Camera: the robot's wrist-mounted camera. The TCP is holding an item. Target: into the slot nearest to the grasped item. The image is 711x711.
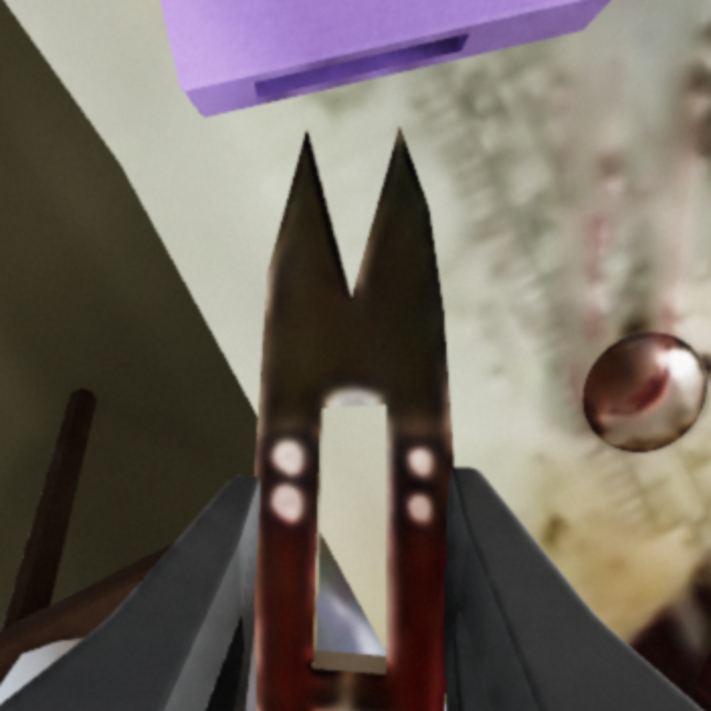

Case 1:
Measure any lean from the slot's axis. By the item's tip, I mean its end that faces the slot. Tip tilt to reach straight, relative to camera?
2° toward the camera.

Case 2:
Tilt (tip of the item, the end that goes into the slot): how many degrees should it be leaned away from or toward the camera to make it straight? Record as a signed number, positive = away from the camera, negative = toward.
-2°
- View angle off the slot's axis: 77°
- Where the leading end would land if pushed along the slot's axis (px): (346, 92)
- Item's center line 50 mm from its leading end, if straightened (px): (453, 539)
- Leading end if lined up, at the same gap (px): (370, 107)
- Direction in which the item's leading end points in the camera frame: [0.01, -0.99, 0.12]

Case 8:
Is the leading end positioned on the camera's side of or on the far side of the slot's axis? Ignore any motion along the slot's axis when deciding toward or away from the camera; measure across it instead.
Far side

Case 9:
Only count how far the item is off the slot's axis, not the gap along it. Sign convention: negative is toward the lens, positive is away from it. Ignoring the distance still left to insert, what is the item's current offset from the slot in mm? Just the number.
12
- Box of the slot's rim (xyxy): [251, 32, 470, 97]
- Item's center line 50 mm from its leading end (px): (351, 554)
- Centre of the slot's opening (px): (360, 66)

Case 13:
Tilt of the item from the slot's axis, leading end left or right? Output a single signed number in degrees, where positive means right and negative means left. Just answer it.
14
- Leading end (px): (354, 129)
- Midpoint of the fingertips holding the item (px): (351, 516)

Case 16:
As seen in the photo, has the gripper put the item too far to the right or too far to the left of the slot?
It has put it too far to the left.

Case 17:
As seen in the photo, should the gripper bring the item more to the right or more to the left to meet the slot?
It should bring it more to the right.
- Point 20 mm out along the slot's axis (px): (403, 243)

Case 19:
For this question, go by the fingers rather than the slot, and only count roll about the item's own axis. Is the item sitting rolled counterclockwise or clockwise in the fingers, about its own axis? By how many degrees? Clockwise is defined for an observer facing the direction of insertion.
Counterclockwise, 2°
